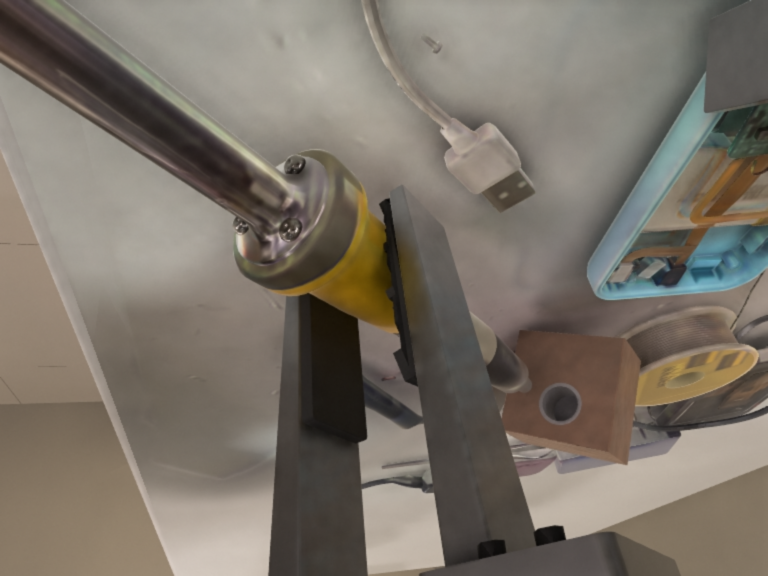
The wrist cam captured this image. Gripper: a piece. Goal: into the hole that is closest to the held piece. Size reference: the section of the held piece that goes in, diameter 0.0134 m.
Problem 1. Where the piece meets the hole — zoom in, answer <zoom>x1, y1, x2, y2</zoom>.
<zoom>470, 340, 610, 480</zoom>
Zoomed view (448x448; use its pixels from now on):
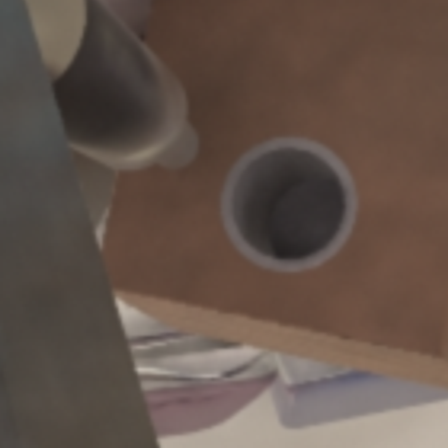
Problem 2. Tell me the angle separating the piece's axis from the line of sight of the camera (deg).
26
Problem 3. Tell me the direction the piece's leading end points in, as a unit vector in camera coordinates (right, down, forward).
[0.57, 0.40, 0.72]
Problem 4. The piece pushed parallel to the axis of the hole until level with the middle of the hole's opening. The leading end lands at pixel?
(225, 182)
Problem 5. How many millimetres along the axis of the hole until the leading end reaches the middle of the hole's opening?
17.7 mm
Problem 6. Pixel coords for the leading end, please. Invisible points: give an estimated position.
(174, 144)
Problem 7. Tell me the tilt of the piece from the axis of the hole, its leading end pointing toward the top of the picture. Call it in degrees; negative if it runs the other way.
0
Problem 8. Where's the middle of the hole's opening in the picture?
(287, 203)
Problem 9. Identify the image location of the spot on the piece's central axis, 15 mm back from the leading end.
(124, 108)
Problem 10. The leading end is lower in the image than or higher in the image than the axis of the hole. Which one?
higher
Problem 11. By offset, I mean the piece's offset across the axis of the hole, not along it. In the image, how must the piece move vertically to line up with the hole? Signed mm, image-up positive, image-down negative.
-4.0 mm
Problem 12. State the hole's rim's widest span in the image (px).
114
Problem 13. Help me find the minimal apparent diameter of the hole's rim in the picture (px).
111
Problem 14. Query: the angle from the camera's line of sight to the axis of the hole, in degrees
22
